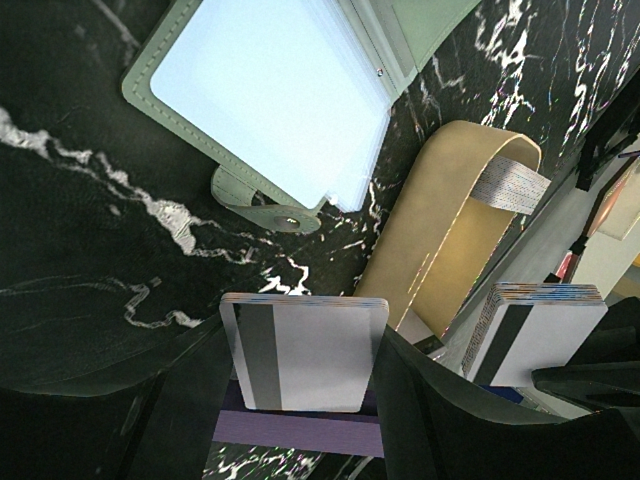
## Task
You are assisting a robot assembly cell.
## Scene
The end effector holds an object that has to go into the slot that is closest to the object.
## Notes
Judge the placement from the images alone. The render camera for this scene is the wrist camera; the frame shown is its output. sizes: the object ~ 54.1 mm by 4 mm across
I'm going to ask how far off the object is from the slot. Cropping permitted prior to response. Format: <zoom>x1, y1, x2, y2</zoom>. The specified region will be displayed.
<zoom>170, 180, 470, 480</zoom>
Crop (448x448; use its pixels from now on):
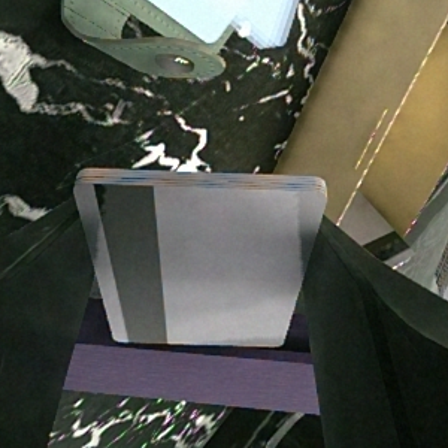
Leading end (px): (199, 338)
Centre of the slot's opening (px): (238, 335)
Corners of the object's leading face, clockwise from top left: (118, 329), (279, 334), (280, 347), (116, 342)
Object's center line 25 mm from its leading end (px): (199, 304)
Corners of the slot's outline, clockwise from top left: (155, 317), (325, 331), (326, 354), (151, 339)
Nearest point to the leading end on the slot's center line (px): (237, 330)
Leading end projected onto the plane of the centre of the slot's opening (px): (199, 342)
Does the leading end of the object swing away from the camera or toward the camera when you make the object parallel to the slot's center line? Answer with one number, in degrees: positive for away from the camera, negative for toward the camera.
-4
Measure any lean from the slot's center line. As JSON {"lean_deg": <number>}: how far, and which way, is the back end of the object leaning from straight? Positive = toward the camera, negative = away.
{"lean_deg": 4}
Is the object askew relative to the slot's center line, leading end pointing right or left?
Left
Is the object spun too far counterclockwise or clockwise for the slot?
Counterclockwise
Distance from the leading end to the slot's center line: 12.8 mm
